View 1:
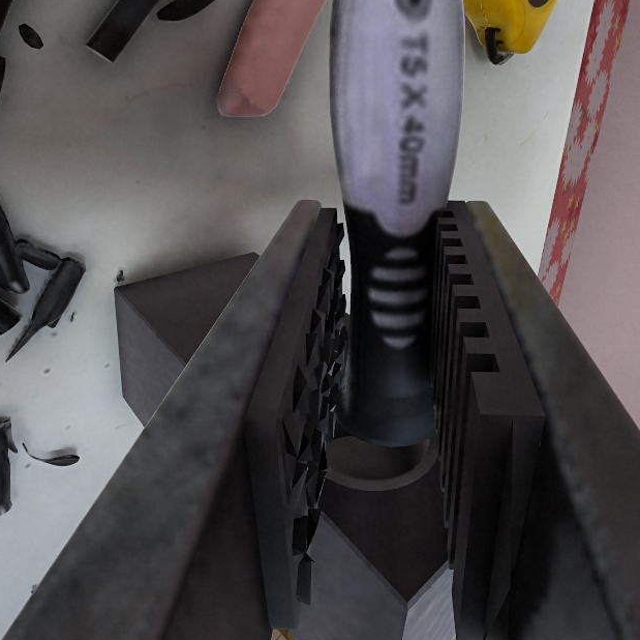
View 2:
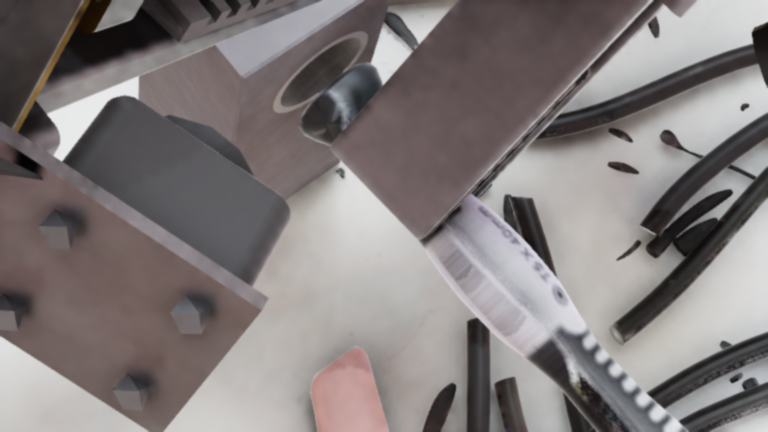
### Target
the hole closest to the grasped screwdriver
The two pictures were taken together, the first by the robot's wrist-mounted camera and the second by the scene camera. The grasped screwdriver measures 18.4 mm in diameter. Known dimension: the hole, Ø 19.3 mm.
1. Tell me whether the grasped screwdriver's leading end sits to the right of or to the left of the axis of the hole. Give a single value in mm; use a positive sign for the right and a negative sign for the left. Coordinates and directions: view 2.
-1

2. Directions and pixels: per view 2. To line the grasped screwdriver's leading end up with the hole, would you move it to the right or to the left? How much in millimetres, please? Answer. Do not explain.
right, 1 mm

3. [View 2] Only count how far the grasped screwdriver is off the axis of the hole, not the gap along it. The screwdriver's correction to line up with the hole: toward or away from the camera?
Away

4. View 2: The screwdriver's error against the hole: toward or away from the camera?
Toward

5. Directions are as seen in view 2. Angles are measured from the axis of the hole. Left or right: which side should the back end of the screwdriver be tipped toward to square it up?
Left

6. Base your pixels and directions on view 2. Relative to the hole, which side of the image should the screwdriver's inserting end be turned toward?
Right

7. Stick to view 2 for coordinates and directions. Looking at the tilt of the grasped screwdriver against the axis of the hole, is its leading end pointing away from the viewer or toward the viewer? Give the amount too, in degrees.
toward, 6°

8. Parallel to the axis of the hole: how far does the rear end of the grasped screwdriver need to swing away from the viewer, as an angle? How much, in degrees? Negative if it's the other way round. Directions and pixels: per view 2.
-6

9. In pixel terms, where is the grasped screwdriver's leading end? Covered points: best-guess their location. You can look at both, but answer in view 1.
(391, 408)

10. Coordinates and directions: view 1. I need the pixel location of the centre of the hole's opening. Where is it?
(368, 428)

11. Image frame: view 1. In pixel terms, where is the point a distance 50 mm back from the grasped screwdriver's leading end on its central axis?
(397, 66)

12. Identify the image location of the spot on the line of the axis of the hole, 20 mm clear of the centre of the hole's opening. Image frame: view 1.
(383, 318)

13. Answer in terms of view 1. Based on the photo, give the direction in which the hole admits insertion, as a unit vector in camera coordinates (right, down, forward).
[-0.11, 0.93, 0.35]

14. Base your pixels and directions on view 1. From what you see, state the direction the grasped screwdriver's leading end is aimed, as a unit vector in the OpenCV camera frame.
[0.00, 0.93, 0.36]

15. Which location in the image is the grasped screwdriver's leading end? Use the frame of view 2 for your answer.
(330, 90)

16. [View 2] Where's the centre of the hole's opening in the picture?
(320, 72)

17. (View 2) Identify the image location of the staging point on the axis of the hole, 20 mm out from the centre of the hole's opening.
(386, 151)

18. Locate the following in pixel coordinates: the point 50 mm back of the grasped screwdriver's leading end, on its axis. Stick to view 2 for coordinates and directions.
(511, 287)

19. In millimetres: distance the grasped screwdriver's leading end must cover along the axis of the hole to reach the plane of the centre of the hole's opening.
5 mm

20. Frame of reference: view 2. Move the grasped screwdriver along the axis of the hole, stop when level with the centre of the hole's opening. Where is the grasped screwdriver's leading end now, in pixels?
(314, 71)

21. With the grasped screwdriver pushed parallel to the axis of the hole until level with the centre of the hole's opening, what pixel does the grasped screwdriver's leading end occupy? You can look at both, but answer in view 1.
(388, 432)

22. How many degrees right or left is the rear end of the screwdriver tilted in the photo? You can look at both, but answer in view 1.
6° left.

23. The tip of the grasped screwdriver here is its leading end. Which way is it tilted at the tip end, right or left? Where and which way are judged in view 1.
right

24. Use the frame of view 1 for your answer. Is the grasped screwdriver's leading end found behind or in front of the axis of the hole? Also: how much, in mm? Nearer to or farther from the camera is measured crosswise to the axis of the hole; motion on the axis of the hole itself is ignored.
0 mm
